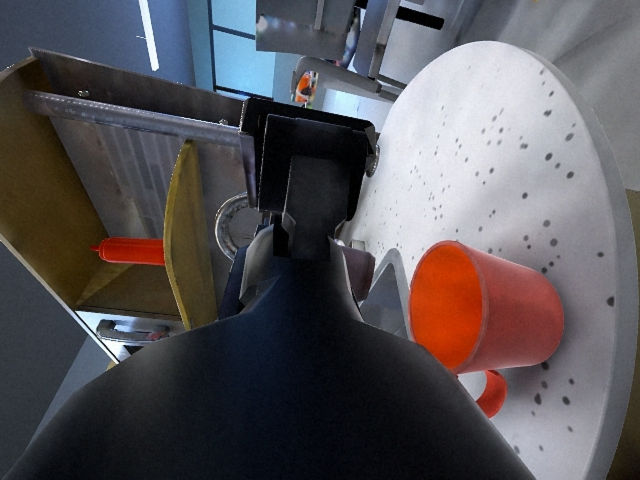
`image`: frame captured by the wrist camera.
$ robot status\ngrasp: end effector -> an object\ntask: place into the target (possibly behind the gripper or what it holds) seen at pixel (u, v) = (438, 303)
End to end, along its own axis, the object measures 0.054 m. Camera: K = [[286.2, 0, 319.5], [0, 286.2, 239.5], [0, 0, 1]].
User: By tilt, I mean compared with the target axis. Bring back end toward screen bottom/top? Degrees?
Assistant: Toward screen bottom, 7°

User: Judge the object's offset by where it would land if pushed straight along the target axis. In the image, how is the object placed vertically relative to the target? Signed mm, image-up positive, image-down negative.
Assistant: +7.8 mm

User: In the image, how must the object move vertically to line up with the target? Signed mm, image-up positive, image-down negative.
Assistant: -7.8 mm

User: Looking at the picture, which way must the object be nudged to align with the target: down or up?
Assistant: Down

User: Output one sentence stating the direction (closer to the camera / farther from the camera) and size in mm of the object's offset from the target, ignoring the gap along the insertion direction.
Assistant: The object is 28.4 mm farther from the camera.

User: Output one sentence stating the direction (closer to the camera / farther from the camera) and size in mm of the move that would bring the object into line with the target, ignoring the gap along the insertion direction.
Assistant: Move it 28.4 mm closer to the camera.

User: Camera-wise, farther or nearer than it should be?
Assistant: Farther

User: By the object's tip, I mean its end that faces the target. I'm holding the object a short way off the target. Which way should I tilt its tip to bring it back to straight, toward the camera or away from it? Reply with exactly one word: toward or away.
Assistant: away

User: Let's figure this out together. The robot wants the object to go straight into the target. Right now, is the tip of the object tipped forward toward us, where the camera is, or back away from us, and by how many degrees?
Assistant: Forward toward us, 14 degrees.
